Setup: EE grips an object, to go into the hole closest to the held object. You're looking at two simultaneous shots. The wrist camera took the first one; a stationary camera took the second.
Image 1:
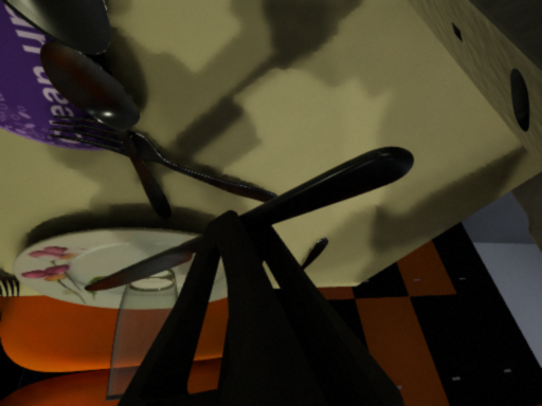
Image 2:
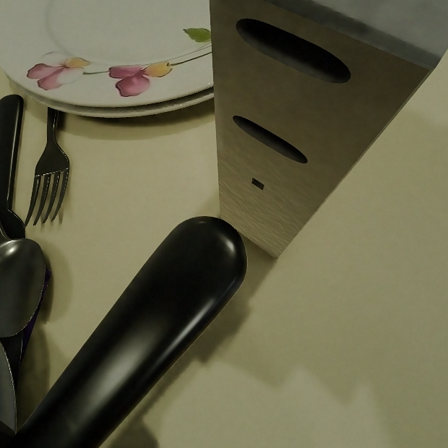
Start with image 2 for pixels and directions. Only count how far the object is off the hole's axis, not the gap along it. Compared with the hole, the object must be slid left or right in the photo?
Left

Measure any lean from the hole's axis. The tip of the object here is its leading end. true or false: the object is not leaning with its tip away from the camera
true

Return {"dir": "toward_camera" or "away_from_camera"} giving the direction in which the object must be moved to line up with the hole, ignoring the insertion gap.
{"dir": "toward_camera"}

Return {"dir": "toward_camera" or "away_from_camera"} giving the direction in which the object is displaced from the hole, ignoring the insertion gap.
{"dir": "away_from_camera"}

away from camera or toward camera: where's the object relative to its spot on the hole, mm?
away from camera, 3 mm
